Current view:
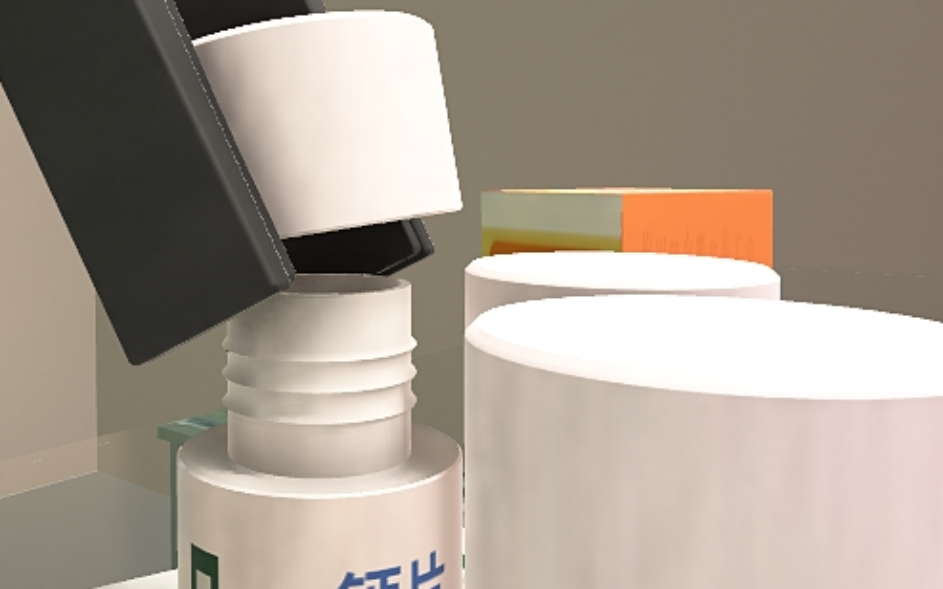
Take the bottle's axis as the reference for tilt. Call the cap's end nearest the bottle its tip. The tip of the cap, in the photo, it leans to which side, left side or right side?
right
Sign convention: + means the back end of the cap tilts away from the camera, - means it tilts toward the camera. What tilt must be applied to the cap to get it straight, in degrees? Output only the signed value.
-3.7
